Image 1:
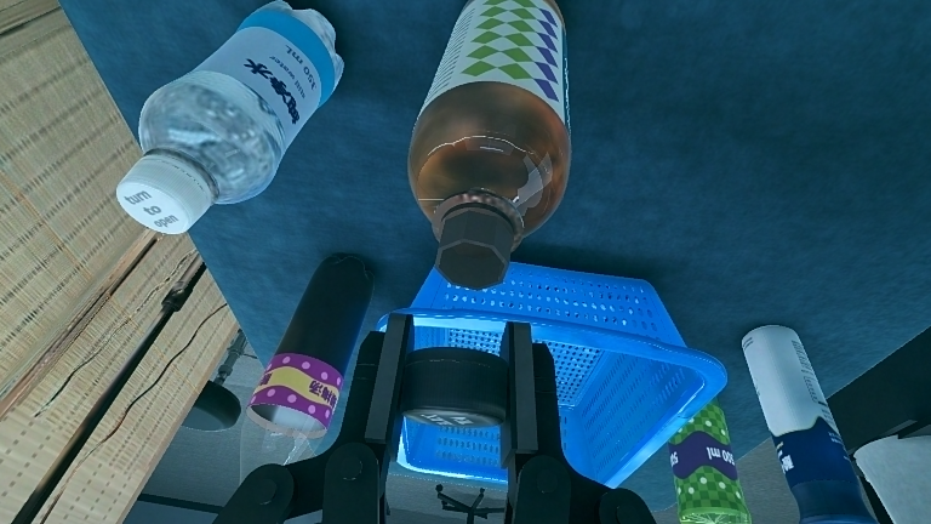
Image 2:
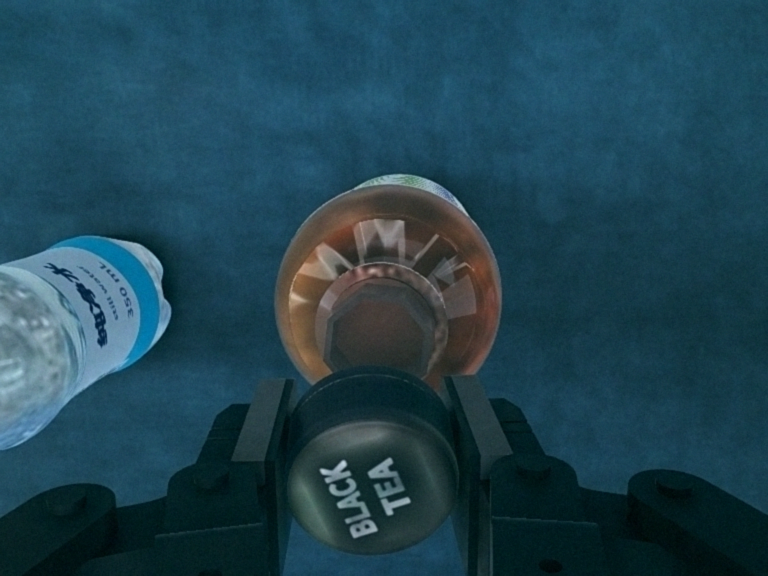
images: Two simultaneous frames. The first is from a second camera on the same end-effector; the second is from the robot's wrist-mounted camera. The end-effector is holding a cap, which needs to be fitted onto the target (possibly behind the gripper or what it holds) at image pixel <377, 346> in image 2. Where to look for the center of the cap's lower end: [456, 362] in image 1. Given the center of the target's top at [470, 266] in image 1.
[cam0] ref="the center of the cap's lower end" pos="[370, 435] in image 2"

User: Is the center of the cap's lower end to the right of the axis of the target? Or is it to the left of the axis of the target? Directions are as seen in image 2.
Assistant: right
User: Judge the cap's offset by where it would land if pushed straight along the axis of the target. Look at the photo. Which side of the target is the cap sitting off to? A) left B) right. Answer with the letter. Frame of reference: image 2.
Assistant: B
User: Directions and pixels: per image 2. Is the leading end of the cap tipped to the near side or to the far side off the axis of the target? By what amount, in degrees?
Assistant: near side, 13 deg
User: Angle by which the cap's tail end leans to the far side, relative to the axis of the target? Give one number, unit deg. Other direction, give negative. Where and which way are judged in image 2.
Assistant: 13
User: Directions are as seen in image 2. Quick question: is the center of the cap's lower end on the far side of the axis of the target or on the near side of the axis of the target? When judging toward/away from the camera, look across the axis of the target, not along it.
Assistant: far side
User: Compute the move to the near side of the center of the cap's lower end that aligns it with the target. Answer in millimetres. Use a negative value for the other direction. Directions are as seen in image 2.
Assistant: 9
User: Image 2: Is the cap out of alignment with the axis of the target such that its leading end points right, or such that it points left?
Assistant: left
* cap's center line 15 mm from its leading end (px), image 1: [452, 415]
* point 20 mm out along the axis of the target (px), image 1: [462, 316]
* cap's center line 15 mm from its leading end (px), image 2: [371, 487]
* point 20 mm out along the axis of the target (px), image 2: [371, 371]
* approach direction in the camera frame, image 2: [0.05, -0.17, 0.98]
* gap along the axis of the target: 30 mm
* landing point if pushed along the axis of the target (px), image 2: [378, 388]
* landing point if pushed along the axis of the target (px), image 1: [469, 284]
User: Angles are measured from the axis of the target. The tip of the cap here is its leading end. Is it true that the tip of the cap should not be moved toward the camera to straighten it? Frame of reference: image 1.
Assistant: Yes
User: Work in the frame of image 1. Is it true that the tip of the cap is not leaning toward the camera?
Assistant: No
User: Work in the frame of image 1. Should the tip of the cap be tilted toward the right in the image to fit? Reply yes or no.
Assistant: yes
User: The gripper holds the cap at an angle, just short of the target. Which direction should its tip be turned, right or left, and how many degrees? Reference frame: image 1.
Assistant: Right, 5 degrees
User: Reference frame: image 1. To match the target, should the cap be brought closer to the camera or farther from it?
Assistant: Closer
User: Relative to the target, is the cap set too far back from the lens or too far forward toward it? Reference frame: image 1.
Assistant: Too far back from the lens, 9 mm.
